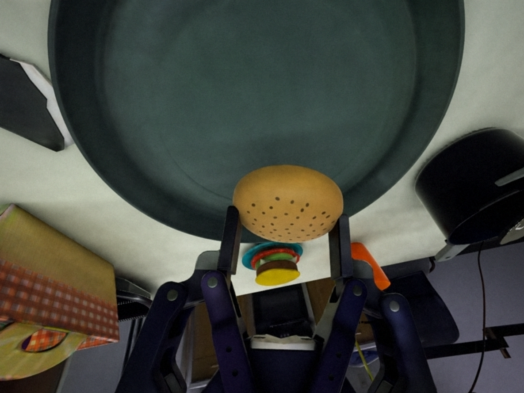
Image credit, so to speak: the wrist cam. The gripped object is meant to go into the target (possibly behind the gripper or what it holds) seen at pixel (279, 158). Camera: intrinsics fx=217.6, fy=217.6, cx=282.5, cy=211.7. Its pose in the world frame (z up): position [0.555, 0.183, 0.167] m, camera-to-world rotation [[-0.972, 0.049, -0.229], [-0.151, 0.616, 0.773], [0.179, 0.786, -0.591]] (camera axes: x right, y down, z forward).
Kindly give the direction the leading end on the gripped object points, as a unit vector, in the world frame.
[-0.24, -0.09, -0.97]
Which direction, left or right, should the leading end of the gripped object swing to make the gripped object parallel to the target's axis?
Left
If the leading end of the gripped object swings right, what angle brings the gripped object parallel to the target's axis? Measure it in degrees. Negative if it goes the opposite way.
-15
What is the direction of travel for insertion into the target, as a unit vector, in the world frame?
[0.00, 0.00, -1.00]
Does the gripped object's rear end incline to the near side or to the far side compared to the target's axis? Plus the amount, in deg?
0°
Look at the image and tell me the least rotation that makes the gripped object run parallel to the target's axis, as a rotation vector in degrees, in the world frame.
[5, -14, 0]
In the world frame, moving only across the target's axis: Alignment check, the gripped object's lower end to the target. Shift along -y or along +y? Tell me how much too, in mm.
-y, 1.4 mm
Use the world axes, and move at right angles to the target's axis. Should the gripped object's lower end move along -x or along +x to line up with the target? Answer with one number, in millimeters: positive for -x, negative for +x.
1.5
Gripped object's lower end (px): [287, 201]
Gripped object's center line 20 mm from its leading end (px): [285, 228]
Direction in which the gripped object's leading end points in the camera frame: [0.08, -0.83, 0.56]
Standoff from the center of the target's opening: 41.6 mm
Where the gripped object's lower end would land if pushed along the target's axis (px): [277, 159]
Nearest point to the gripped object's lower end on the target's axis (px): [290, 200]
